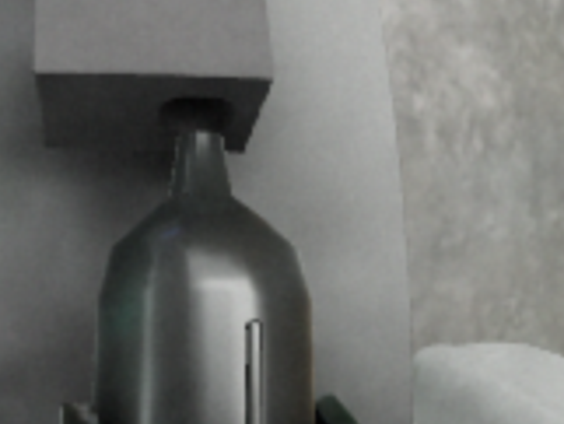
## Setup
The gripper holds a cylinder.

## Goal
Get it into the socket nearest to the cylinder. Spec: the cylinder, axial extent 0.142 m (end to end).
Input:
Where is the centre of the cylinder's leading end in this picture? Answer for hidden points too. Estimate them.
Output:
(199, 138)
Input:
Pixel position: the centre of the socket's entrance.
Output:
(196, 115)
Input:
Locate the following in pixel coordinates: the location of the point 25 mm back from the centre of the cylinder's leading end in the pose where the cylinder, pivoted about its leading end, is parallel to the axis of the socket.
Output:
(204, 245)
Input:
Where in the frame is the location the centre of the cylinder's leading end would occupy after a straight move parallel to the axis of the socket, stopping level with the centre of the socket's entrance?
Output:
(198, 115)
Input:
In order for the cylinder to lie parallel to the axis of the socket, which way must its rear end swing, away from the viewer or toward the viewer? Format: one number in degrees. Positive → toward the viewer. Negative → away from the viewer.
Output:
9
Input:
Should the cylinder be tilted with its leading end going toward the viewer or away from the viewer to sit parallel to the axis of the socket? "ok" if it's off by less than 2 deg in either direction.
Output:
Away
